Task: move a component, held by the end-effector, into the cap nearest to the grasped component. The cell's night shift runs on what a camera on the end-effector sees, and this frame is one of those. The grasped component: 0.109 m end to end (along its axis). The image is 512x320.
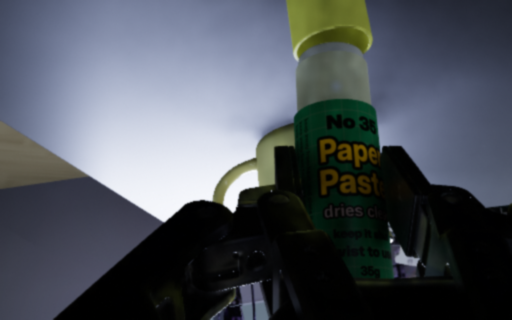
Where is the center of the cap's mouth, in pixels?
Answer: [332, 48]

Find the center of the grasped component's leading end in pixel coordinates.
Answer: [330, 59]

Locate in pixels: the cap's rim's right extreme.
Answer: [369, 40]

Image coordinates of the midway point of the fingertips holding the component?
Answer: [336, 171]

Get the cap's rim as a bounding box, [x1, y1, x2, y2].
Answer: [297, 27, 369, 66]

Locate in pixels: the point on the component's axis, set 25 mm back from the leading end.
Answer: [334, 118]

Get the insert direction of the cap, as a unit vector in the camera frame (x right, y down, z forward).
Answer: [-0.10, -0.95, 0.30]

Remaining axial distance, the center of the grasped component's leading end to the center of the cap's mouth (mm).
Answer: 4.3 mm

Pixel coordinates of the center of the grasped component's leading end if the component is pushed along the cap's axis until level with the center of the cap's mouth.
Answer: [328, 49]

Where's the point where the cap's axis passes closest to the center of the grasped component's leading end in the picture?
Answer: [334, 58]

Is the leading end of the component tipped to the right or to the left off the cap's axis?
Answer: Right

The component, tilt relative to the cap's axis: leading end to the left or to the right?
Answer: Right

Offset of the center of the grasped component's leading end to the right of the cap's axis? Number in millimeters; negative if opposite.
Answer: -1.7

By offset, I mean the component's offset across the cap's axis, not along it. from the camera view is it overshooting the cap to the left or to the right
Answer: to the left

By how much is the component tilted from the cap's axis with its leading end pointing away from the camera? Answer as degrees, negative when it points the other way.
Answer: +4

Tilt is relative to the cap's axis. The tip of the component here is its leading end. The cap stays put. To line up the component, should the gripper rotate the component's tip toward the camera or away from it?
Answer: Rotate the tip 4° toward the camera.
